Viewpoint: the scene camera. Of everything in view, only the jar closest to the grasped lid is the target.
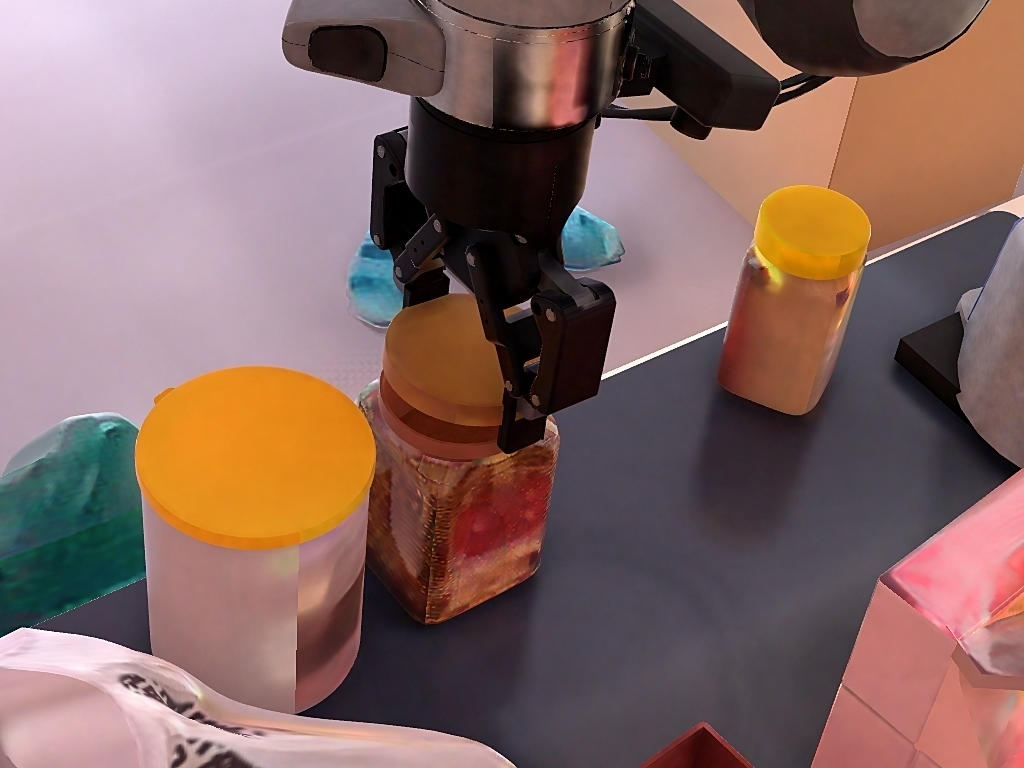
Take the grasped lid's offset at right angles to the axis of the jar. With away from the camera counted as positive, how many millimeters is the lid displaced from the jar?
-3.7 mm
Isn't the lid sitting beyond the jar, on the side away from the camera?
No
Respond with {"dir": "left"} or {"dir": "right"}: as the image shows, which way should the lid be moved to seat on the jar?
{"dir": "left"}
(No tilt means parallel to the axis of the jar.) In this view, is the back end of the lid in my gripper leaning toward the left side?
No
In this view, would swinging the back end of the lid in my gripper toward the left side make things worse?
No
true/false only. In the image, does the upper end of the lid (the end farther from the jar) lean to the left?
false
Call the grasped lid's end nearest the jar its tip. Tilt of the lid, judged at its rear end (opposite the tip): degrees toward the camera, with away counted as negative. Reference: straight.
-4°
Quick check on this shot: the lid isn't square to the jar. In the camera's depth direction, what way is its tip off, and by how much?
Toward the camera, 4°
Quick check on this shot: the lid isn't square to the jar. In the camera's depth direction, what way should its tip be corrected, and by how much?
Away from the camera, 4°
